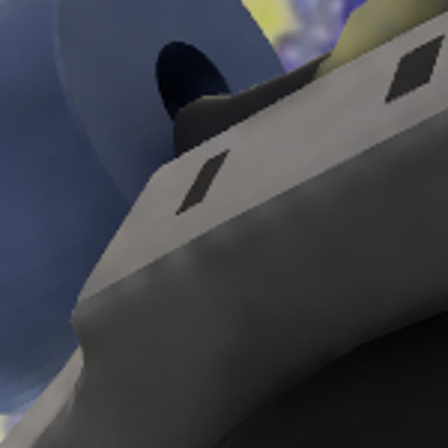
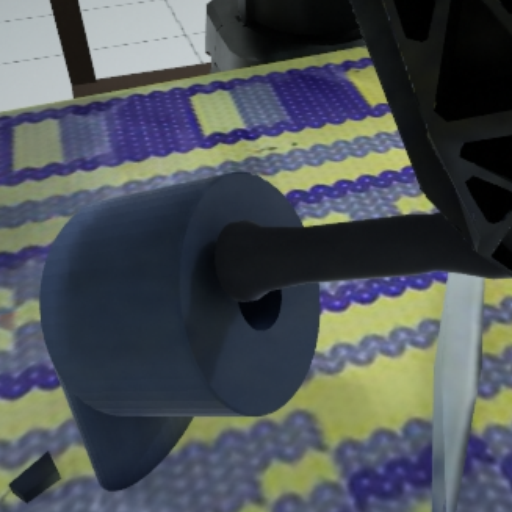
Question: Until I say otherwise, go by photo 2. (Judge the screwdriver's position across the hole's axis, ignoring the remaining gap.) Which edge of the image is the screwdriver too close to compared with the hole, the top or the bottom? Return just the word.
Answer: top
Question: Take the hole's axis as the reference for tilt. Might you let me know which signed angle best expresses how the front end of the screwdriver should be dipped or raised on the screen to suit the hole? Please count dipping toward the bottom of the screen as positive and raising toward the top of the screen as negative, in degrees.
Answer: +1.6°
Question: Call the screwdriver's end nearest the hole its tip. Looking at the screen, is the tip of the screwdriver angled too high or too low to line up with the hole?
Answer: Too high
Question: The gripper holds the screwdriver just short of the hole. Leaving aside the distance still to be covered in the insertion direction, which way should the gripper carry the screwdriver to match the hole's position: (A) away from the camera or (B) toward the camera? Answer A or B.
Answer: A
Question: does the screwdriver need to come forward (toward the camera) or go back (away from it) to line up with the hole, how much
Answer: back, 11.1 mm
